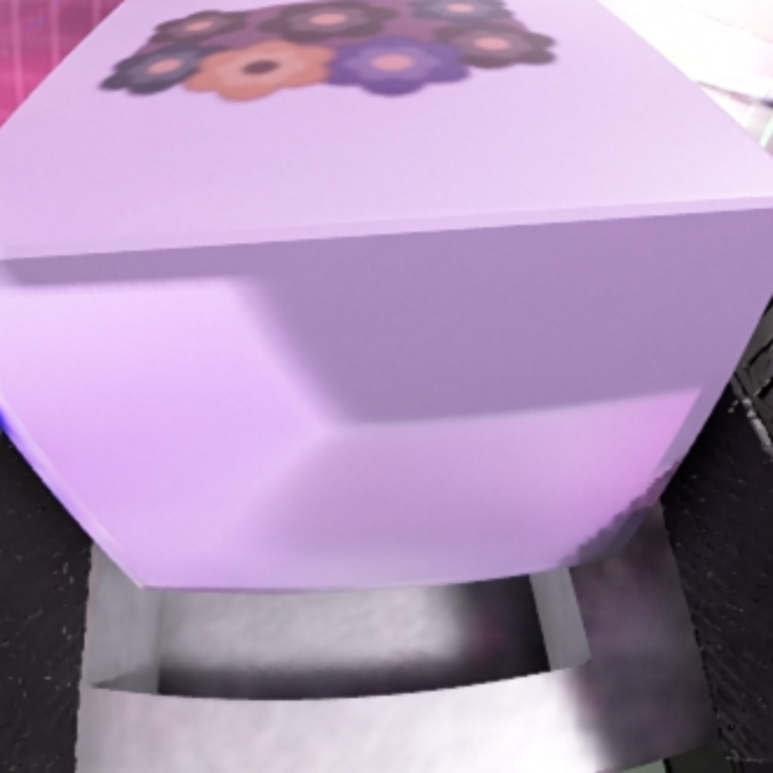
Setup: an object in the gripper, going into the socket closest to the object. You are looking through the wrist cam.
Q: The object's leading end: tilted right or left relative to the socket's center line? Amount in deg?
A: 1 degree left
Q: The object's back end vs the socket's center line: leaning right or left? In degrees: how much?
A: 1 degree right
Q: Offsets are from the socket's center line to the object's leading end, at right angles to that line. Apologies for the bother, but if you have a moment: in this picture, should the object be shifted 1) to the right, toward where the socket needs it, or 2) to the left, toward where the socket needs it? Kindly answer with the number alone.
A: 2
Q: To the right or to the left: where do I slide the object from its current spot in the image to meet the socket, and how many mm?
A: To the left, 10.2 mm
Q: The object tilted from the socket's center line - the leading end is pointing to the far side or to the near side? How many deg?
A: 2 degrees to the far side
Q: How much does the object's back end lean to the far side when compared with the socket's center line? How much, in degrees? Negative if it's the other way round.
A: -2
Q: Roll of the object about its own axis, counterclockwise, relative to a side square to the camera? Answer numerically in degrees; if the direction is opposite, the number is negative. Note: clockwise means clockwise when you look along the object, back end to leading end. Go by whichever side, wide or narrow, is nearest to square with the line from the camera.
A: -2
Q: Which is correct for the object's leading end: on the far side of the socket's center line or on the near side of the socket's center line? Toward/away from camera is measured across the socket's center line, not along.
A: far side
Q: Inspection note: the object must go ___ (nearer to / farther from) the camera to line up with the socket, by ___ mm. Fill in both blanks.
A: Nearer to, 9.7 mm
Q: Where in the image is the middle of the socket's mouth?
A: (320, 491)
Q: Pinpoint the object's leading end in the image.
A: (367, 406)
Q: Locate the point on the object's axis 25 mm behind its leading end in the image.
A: (357, 296)
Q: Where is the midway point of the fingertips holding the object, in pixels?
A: (352, 207)
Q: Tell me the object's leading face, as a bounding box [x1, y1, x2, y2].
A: [141, 263, 620, 591]
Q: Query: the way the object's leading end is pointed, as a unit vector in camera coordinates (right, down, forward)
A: [0.02, 0.79, 0.61]
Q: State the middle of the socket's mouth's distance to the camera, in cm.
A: 10.2 cm
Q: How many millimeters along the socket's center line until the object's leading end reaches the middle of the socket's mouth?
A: 7.9 mm
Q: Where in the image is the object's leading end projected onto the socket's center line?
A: (313, 466)
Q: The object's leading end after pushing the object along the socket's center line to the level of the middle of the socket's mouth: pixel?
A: (371, 433)
